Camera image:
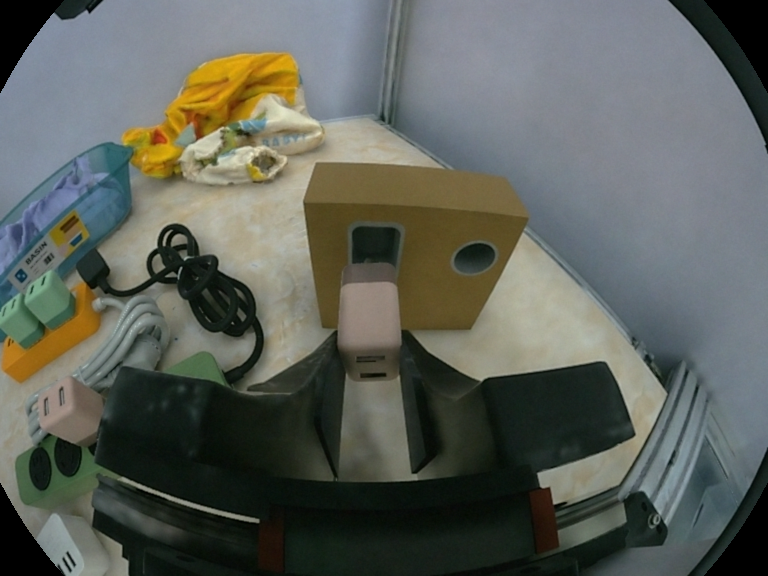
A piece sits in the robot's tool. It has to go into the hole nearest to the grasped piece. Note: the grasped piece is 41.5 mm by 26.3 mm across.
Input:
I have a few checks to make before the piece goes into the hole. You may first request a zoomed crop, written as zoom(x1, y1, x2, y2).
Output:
zoom(190, 160, 450, 420)
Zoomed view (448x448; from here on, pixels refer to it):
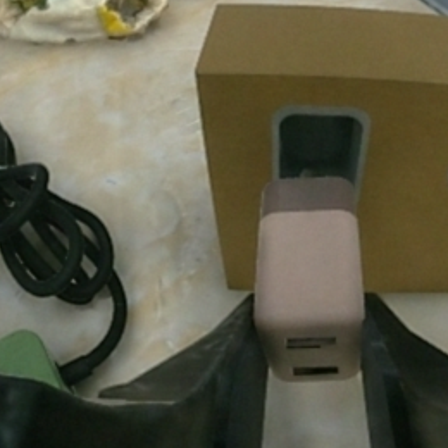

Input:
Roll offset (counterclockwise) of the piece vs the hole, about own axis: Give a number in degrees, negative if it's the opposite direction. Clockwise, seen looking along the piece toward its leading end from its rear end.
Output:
6

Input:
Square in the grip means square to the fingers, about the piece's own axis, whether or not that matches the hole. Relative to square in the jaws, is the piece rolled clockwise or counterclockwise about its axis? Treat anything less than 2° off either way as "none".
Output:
none
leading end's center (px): (310, 182)
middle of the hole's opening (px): (318, 163)
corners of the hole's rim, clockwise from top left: (278, 113), (365, 116), (351, 205), (279, 203)
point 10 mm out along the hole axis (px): (318, 184)
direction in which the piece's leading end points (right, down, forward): [-0.04, -0.78, 0.63]
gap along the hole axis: 8.2 mm
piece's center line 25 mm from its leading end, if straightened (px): (310, 243)
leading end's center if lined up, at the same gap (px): (318, 180)
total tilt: 0°
